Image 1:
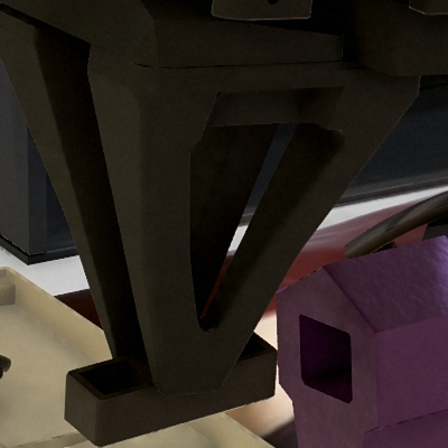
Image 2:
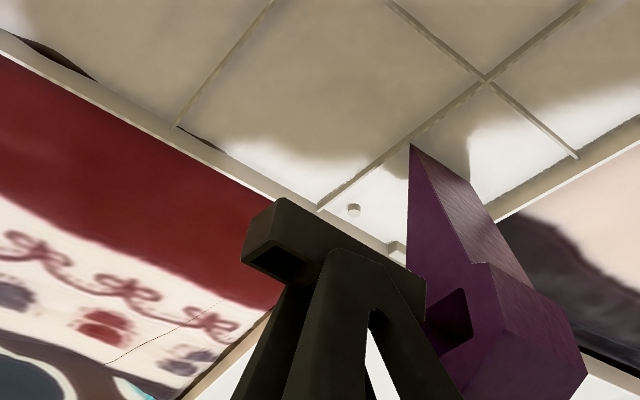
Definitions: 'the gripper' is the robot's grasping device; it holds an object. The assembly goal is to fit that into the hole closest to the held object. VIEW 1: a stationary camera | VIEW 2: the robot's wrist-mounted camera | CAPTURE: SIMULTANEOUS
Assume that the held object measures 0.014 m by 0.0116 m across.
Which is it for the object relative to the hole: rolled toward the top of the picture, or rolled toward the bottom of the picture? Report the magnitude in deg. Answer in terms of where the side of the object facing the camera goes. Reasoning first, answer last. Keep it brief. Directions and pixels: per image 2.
Across its leading end, its midline runs from (406, 330) to (409, 287)
Matched to the hole, that would run from (409, 328) to (405, 289)
So it's rolled about 12° toward the bottom of the picture
Answer: down, 12°
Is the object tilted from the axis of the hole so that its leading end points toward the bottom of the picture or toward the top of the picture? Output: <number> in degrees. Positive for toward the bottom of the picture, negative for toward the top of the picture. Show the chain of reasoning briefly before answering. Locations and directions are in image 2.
Leading end at (407, 308)
30 mm back along its center line: (311, 255)
If it were straight, that would be at (309, 258)
The difference has a component of 3.9 px toward the top of the picture
At about 4.49 px/mm, that's 3.9 / 4.49 = 0.9 mm
Its back end leans asin(0.9 / 30) = 2° that way, so its leading end points toward the bottom of the picture
Answer: 2
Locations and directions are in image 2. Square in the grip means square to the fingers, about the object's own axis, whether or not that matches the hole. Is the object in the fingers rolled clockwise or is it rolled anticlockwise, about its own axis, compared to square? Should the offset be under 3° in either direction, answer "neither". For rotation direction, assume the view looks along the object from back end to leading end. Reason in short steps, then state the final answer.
Across its leading end, its midline runs from (406, 330) to (409, 287)
Square in the fingers, that would run from (408, 329) to (406, 289)
So it's rolled about 8° clockwise
Answer: clockwise
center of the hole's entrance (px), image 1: (325, 359)
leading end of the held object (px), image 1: (260, 360)
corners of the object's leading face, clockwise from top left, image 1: (242, 321), (281, 350), (277, 399), (239, 369)
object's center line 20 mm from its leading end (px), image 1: (179, 383)
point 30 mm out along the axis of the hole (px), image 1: (207, 390)
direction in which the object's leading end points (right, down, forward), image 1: [0.84, -0.21, 0.50]
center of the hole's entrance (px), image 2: (442, 325)
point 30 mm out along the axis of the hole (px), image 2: (354, 281)
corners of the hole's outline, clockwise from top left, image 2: (414, 316), (462, 285), (474, 336), (421, 367)
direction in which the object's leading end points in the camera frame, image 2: [0.78, 0.48, 0.40]
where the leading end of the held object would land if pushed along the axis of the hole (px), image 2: (450, 330)
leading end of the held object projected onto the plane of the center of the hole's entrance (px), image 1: (318, 344)
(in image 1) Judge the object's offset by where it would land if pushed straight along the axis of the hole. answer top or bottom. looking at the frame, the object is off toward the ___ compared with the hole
top
